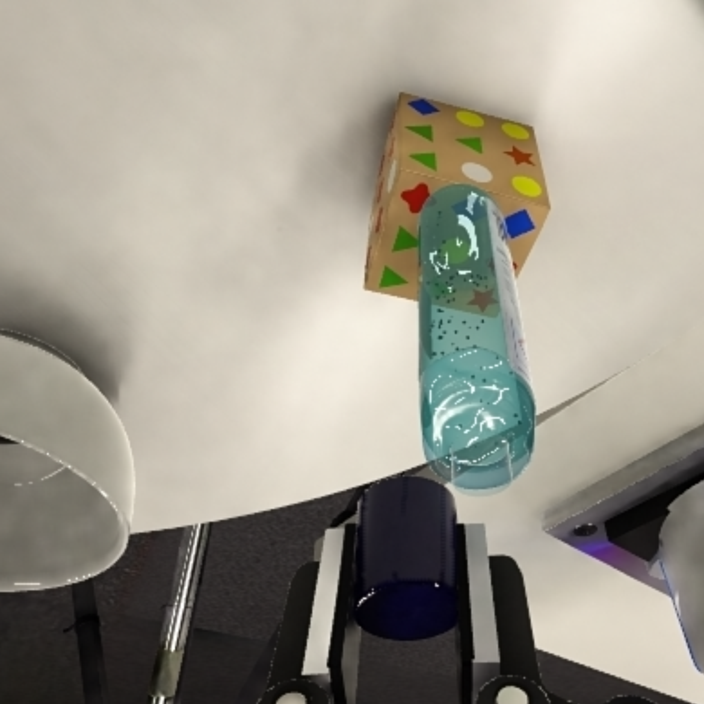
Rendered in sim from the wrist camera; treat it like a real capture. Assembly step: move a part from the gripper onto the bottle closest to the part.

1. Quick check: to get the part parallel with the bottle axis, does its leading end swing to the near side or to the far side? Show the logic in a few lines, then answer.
If it were straight, the part would be seen about 59° from end-on
It's seen about 52° from end-on
Its back end leans 59 - 52 = 7° to the near side, so its leading end points to the far side
=> near side

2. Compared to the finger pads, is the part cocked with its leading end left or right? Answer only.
left

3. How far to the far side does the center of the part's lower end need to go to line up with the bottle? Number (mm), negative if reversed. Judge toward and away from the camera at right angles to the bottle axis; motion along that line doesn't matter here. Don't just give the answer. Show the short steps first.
Leading end at (406, 506), bottle at (478, 448)
Gap along the axis ≈ 22.0 mm
Pushed straight on, it lands at (406, 429)
Its miss has a component of 21.9 px to the near side
Scale that way ≈ 2.36 px/mm
Offset = 21.9 / 2.36 = 9.3 mm
=> 9.3

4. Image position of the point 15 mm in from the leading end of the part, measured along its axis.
(408, 564)

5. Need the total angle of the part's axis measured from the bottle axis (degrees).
7
